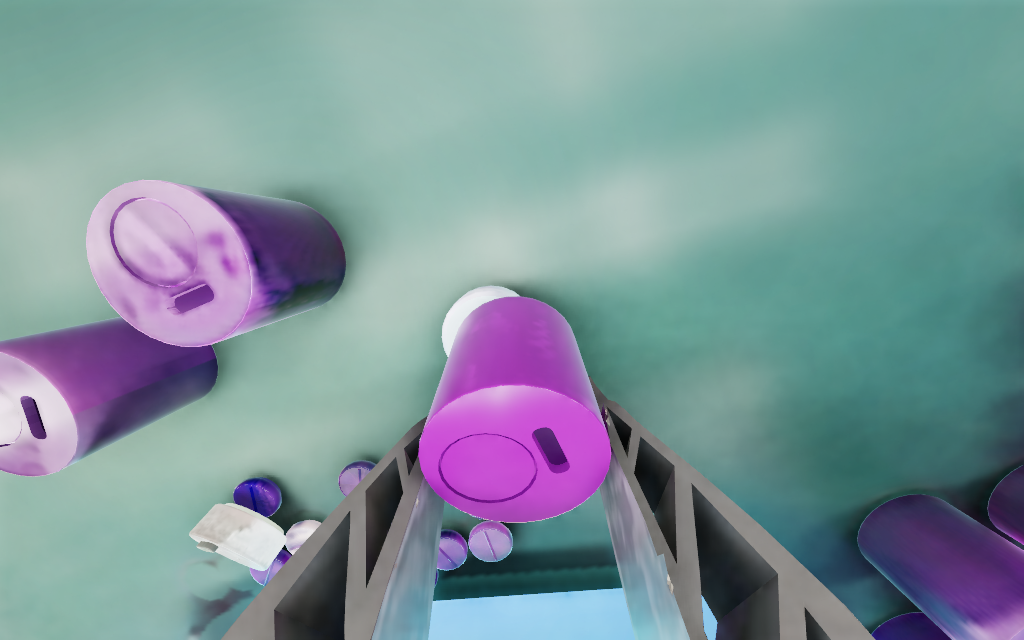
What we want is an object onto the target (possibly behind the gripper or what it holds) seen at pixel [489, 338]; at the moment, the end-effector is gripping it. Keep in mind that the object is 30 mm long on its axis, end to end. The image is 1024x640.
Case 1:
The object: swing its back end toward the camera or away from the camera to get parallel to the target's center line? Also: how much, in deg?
Toward, 11 degrees
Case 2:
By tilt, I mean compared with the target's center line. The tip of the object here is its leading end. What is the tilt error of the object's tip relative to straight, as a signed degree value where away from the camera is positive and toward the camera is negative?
-11°
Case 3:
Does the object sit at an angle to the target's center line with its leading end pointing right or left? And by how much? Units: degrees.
Left, 3 degrees
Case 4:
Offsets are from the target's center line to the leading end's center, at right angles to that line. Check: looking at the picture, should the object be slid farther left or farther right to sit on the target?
Farther left
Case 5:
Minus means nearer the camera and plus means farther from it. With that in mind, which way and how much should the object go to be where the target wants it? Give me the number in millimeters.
-0.6 mm
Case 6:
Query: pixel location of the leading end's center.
(514, 352)
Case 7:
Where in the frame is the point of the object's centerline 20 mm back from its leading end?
(514, 413)
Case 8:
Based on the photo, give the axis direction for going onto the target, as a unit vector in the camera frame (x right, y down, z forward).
[0.03, -0.25, 0.97]
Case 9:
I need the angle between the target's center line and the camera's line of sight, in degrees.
19 degrees
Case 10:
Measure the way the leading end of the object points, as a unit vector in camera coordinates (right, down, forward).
[0.01, -0.43, 0.90]
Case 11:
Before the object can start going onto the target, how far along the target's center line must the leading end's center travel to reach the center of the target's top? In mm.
4.6 mm
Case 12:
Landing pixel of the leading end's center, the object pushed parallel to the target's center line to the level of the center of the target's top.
(515, 345)
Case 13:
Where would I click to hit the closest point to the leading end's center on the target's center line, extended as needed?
(487, 344)
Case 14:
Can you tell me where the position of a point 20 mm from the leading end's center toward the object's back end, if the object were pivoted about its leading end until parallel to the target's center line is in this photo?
(512, 393)
